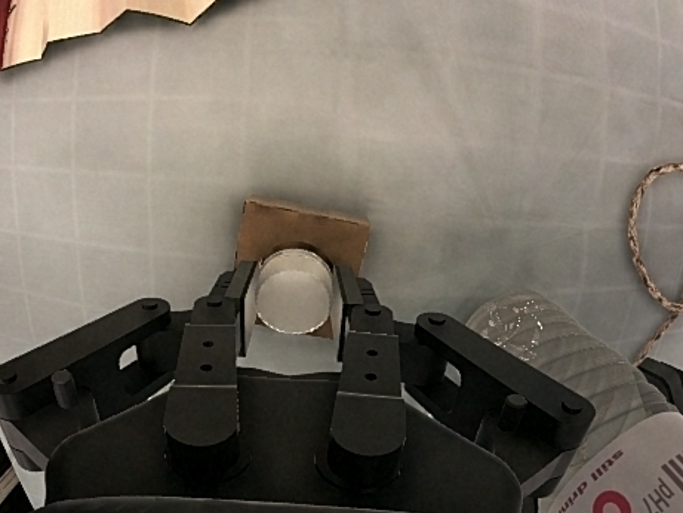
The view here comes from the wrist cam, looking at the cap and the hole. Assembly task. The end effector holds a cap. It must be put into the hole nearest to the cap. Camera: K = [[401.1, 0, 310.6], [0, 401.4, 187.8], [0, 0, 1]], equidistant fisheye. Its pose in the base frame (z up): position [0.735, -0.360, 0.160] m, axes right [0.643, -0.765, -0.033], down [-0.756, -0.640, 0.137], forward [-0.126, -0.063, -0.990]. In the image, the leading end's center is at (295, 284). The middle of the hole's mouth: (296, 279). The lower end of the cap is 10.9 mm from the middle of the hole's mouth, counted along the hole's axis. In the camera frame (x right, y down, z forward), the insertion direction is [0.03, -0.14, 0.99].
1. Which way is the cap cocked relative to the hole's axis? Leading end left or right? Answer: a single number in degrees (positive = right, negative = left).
-2
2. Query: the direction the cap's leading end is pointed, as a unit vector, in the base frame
[-0.01, 0.04, -1.00]
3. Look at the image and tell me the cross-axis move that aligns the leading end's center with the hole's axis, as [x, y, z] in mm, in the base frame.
[-1.4, -0.8, 0.0]
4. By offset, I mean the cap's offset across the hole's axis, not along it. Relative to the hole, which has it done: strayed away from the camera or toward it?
toward
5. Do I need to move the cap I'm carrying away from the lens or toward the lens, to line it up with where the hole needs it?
I need to move it away from the lens.
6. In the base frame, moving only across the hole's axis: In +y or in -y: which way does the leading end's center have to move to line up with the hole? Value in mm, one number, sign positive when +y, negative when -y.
-0.8
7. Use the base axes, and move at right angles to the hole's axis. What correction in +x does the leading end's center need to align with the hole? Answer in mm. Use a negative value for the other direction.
-1.4
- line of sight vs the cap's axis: 23°
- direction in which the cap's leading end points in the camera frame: [-0.01, -0.15, 0.99]
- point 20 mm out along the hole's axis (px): (292, 297)
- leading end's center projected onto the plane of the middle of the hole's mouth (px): (297, 275)
